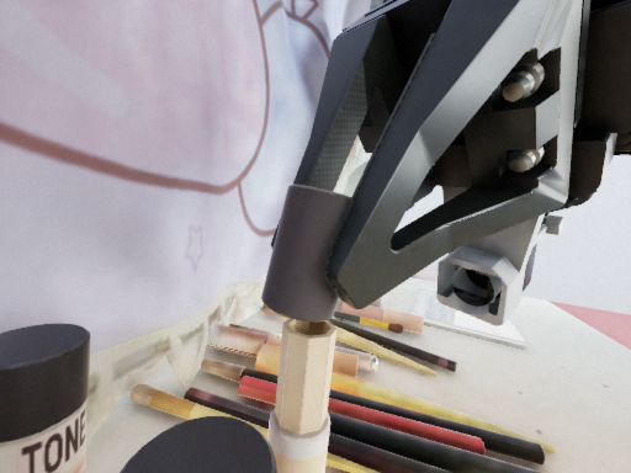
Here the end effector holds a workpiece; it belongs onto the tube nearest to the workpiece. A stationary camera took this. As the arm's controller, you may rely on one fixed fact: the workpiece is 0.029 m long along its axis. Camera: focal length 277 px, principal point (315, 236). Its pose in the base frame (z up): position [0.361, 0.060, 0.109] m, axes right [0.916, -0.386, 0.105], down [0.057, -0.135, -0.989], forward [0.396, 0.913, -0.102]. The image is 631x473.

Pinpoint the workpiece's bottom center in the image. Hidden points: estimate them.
(297, 306)

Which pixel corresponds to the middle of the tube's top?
(310, 325)

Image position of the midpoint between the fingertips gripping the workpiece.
(310, 276)

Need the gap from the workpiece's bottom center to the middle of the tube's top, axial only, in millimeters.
6.1 mm

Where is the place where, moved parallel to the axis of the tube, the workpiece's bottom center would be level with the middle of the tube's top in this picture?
(295, 330)

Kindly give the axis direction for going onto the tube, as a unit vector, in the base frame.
[0.00, 0.00, -1.00]

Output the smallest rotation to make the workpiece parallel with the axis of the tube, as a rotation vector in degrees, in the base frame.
[-1, -8, 0]

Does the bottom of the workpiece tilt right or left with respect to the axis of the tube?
left

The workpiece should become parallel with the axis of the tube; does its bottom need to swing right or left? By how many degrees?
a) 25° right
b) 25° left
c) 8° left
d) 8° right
d

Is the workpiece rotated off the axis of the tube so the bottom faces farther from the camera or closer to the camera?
closer

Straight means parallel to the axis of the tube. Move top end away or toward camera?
toward

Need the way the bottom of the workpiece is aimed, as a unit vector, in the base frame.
[-0.14, 0.03, -0.99]

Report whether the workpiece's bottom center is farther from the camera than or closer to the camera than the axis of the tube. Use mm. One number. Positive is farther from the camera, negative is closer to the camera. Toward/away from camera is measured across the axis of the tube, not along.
-3.4

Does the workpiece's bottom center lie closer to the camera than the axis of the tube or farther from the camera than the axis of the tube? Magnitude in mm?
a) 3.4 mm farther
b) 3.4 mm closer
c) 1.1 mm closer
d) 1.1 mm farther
b
